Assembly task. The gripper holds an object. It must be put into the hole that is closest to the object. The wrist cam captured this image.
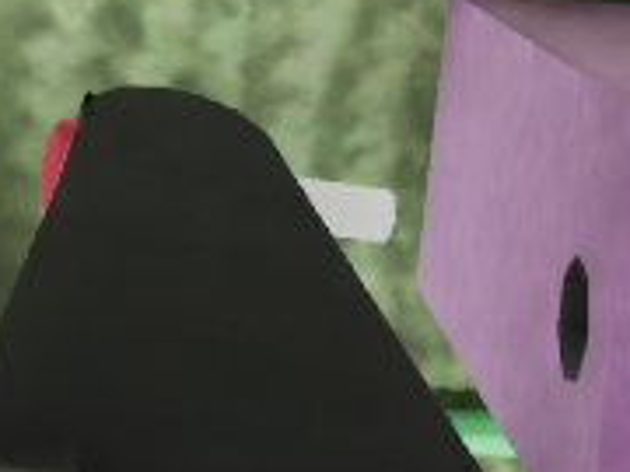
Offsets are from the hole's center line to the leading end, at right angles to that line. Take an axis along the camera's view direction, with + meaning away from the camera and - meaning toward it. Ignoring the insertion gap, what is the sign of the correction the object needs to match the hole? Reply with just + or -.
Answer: -
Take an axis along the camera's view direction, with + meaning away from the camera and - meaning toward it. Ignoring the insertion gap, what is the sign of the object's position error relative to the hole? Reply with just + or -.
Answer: +
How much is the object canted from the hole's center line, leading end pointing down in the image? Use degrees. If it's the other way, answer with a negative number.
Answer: +3
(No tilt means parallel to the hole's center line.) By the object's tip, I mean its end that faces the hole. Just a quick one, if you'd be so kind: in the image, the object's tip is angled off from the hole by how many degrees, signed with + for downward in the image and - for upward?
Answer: +3°
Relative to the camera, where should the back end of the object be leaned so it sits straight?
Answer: Away from the camera
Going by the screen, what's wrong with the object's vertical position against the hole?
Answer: It's high
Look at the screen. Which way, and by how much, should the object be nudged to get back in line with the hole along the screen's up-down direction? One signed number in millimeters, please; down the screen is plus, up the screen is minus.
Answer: +4 mm
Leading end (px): (388, 219)
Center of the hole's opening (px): (573, 319)
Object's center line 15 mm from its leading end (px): (59, 171)
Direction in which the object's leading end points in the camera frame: [0.94, 0.19, 0.28]
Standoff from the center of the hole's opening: 8 mm
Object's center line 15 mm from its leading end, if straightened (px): (50, 188)
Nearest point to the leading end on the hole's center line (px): (389, 303)
